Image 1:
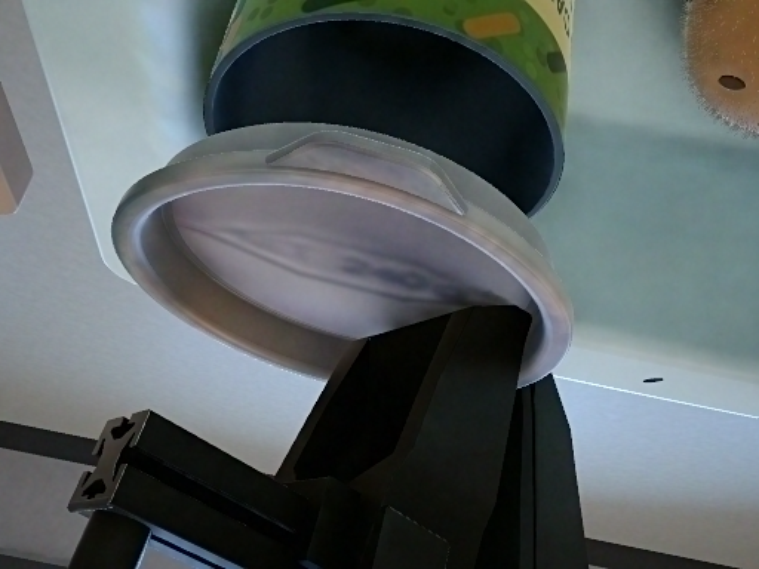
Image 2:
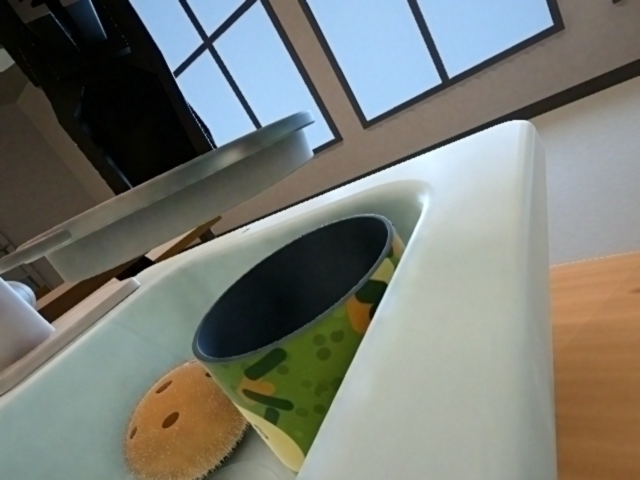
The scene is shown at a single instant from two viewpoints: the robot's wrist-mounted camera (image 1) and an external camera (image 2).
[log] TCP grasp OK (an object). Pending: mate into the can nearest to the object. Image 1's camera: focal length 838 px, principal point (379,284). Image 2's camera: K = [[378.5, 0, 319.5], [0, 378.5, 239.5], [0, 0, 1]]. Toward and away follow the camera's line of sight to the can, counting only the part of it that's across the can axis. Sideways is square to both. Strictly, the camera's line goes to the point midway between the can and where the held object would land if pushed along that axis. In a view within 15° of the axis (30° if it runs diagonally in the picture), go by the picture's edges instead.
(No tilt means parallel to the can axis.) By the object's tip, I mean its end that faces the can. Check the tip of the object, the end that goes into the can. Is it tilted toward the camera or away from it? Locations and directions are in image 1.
Toward the camera
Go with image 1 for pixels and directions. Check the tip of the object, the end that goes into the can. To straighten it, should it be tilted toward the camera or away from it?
Away from it
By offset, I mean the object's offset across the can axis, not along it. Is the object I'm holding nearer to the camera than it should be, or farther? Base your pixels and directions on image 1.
It's nearer than it should be.
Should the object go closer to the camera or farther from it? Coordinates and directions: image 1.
Farther
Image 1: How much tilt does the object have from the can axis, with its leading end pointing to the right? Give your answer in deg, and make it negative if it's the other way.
3
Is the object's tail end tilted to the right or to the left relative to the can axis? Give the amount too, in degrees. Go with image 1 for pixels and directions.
Left, 3°
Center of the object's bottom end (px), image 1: (354,251)
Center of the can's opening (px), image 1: (380,154)
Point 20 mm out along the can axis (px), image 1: (360,249)
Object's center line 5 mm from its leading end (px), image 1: (346,281)
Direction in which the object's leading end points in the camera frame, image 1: [0.22, -0.87, 0.44]
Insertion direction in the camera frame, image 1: [0.16, -0.85, 0.50]
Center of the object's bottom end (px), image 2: (199,211)
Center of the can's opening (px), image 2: (289,276)
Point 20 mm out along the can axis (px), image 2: (250,216)
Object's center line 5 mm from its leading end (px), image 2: (188,191)
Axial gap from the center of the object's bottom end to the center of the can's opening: 28.8 mm
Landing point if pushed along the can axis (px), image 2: (267,306)
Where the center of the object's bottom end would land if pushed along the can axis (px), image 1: (385,103)
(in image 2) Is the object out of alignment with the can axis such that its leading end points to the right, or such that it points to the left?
Left
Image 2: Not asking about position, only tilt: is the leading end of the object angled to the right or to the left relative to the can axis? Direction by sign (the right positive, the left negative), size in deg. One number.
-5
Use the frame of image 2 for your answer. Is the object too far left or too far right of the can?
left
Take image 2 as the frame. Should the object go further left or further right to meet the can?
right
